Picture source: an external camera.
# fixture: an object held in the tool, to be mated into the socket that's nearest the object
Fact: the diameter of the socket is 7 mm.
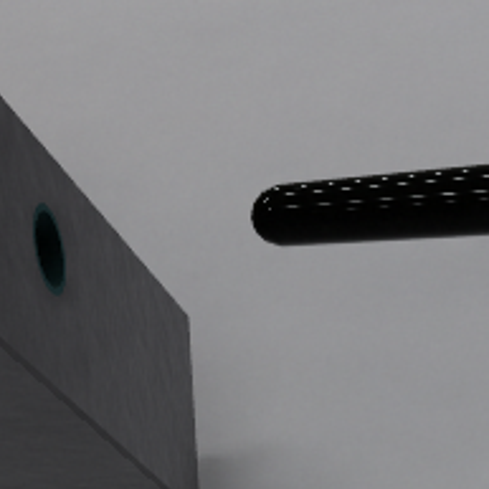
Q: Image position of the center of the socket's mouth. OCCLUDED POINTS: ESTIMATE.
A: (49,249)

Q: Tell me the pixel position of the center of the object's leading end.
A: (253,218)

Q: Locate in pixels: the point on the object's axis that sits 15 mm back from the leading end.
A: (416,205)

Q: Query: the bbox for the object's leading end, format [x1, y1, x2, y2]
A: [244, 191, 261, 245]

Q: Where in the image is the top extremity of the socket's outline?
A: (42,210)

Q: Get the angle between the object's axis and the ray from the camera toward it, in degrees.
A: 72°

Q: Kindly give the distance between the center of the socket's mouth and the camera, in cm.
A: 19.8 cm

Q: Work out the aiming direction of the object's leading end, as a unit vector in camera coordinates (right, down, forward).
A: [-0.98, 0.06, 0.21]

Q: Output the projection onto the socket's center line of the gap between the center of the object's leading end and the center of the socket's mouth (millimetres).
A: 19 mm

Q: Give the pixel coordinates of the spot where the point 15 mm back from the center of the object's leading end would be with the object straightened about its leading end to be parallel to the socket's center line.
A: (417,190)

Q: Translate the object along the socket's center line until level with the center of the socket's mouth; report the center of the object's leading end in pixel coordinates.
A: (51,251)

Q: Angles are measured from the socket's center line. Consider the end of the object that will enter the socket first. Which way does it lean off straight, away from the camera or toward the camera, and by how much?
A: Away from the camera, 5°

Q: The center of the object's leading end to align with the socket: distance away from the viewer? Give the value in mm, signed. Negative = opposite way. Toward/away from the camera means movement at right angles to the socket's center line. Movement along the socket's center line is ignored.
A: 0

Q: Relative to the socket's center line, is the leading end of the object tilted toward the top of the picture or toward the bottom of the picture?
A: up

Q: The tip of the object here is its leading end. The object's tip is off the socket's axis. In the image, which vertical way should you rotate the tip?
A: Down
